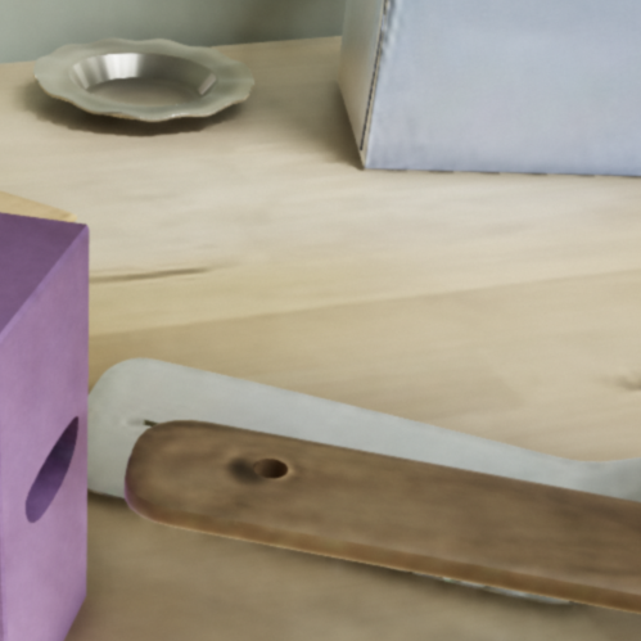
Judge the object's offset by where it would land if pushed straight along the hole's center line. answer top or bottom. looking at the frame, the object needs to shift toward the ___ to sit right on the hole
bottom
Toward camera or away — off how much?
3.6 mm toward the camera.
